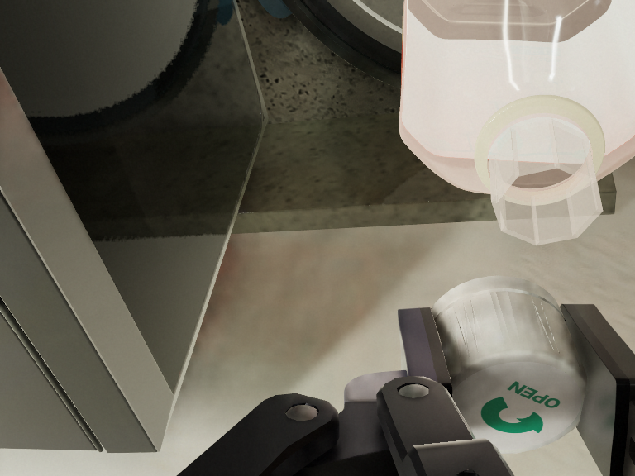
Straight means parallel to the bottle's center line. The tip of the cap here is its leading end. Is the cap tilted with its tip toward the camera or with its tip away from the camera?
It's tilted 6.0° with its tip away from the camera.
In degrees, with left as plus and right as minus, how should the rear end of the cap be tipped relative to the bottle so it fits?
+8.3°
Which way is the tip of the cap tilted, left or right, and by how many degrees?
Left, 8.3 degrees
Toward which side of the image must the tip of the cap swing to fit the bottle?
Right
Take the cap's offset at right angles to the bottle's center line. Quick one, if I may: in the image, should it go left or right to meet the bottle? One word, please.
right
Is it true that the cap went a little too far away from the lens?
Yes
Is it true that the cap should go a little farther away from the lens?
No
